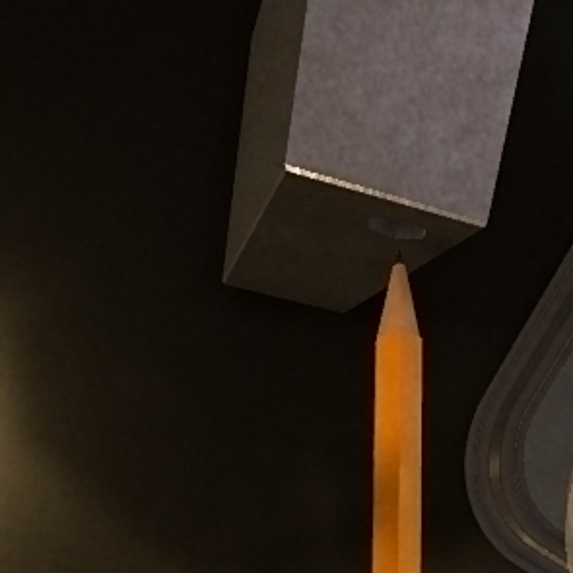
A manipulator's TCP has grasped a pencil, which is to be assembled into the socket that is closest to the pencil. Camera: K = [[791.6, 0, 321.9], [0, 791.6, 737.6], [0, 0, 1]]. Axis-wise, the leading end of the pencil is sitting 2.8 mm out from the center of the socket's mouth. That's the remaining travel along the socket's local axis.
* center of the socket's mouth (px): x=396, y=228
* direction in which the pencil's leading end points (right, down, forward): [0.02, -0.99, 0.10]
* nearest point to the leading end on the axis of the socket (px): x=392, y=248
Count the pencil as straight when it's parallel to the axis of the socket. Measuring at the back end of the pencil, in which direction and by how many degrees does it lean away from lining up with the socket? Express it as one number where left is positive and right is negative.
-9°
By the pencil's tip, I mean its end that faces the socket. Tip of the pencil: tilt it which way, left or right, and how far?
9° to the right
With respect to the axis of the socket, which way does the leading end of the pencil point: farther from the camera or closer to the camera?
farther
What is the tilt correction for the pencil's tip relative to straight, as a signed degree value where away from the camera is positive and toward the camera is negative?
-24°
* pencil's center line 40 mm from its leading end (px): x=396, y=494
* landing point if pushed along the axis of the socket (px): x=403, y=230
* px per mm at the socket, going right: 6.4
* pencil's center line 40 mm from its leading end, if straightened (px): x=352, y=509
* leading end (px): x=399, y=250
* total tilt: 26°
